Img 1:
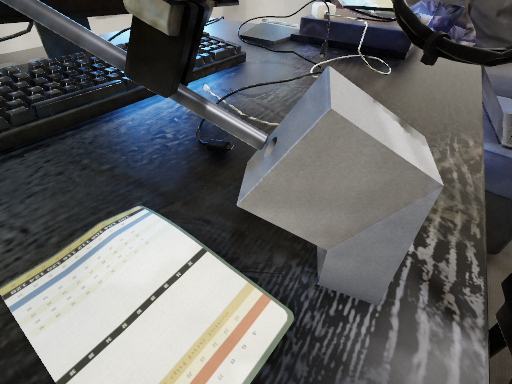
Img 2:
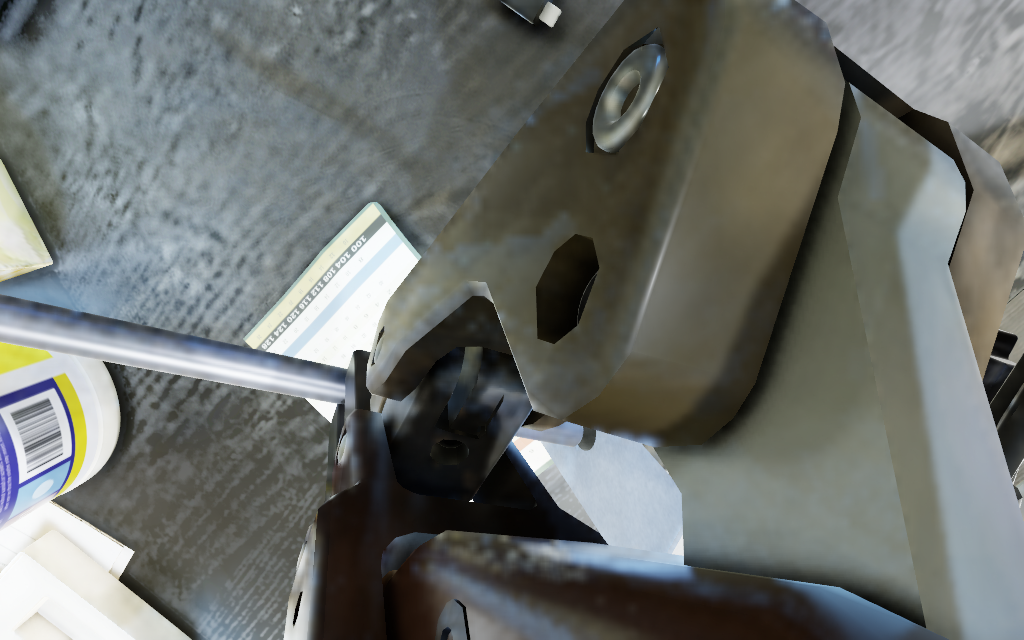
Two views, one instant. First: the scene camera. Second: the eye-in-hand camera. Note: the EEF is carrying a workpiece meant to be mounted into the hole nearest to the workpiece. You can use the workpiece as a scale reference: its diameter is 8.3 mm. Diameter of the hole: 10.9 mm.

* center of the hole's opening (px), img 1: (270, 146)
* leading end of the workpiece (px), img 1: (265, 143)
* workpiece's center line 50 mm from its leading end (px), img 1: (169, 87)
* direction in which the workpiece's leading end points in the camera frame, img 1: [0.87, 0.49, 0.09]
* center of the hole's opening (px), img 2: (584, 431)
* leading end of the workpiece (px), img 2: (575, 432)
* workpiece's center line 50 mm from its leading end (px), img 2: (410, 399)
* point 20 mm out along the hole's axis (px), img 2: (525, 435)
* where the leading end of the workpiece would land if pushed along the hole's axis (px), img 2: (584, 432)
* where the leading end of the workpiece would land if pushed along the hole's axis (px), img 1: (270, 146)
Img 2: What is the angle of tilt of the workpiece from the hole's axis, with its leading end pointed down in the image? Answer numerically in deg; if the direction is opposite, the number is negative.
12.0
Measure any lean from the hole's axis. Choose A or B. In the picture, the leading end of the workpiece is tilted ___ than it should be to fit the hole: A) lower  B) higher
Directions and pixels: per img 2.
A
